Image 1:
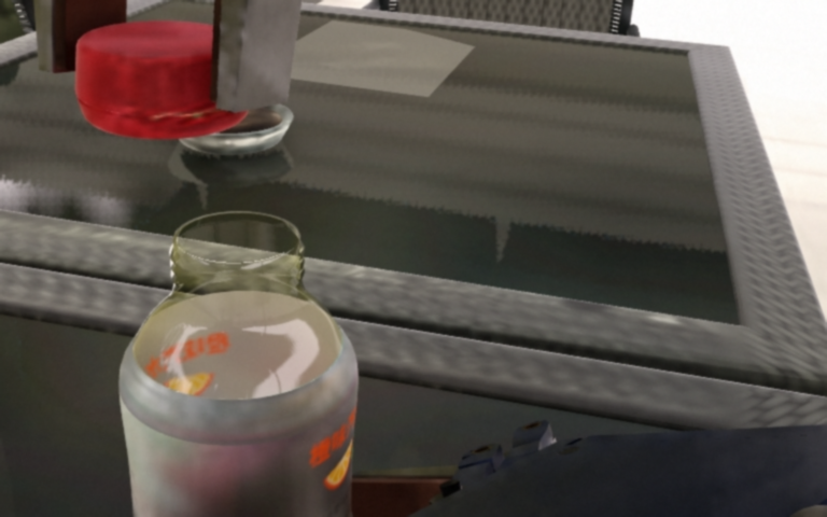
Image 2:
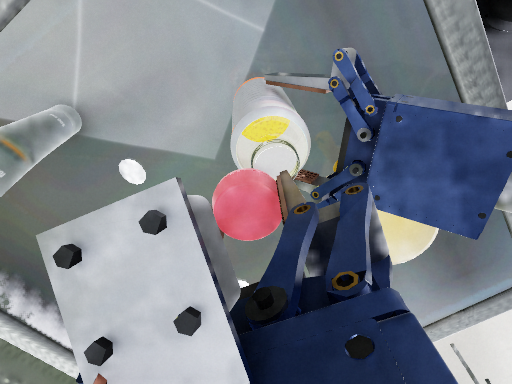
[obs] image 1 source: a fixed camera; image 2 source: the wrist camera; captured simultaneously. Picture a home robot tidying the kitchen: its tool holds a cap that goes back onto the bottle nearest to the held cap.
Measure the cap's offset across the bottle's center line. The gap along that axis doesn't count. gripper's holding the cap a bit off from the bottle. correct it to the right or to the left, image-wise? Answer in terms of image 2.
to the right
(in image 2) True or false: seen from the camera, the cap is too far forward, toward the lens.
False
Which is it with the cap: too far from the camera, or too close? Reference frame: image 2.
Too far from the camera, 3.3 mm.
